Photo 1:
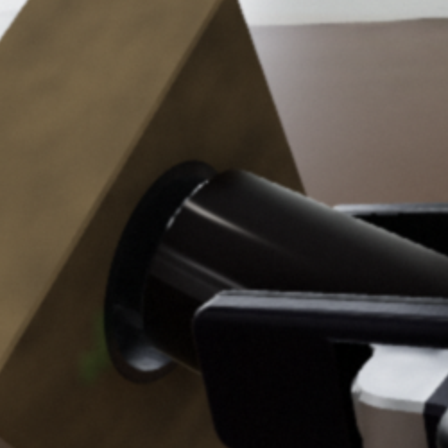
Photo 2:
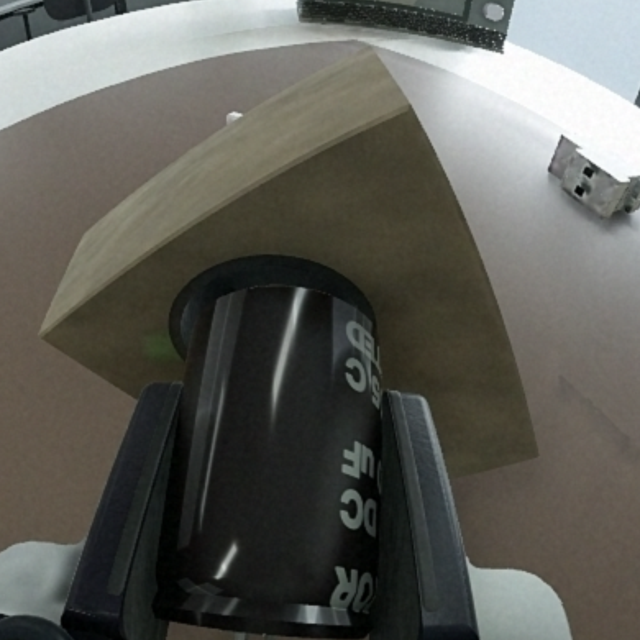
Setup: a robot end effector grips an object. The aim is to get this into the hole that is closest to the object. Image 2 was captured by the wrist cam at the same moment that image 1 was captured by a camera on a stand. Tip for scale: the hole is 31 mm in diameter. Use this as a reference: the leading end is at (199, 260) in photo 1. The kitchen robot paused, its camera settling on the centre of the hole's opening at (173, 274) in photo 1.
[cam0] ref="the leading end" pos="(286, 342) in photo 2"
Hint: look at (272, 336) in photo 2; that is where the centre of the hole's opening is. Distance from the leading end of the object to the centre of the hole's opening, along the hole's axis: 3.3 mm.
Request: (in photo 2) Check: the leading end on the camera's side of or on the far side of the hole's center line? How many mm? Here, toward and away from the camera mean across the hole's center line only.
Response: Camera's side, 2 mm

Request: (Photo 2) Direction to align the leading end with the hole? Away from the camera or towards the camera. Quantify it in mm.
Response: Away, 2 mm

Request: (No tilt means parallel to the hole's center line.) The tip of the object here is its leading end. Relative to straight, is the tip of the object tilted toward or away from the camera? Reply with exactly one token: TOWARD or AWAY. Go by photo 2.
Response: TOWARD

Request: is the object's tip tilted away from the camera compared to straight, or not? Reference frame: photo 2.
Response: no
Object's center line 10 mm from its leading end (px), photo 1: (254, 287)
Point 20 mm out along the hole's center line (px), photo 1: (290, 311)
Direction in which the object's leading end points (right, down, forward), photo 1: [-0.79, -0.40, 0.46]
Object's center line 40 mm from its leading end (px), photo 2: (260, 601)
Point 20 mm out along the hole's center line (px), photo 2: (268, 439)
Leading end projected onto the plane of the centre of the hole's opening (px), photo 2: (286, 327)
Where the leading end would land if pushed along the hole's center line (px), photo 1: (181, 255)

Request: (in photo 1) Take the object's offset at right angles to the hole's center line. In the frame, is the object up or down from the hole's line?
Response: It's up from the line in the frame.

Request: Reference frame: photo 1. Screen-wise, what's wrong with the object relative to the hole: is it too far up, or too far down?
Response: It's too far up on the screen.
